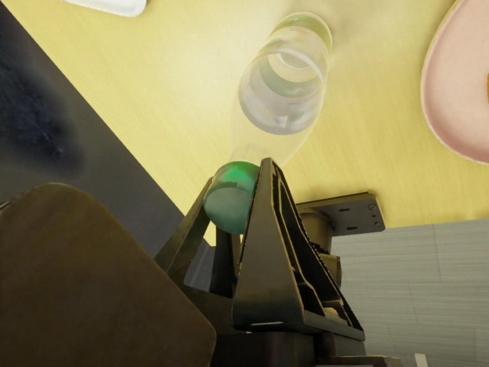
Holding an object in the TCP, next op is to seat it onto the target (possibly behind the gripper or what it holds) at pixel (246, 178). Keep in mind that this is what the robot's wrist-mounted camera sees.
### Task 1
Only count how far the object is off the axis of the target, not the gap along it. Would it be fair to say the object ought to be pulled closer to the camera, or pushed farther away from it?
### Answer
pulled

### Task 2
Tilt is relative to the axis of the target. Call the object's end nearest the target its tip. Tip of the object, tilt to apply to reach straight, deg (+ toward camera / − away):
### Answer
9°

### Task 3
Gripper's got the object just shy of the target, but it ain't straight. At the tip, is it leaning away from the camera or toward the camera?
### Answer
Away
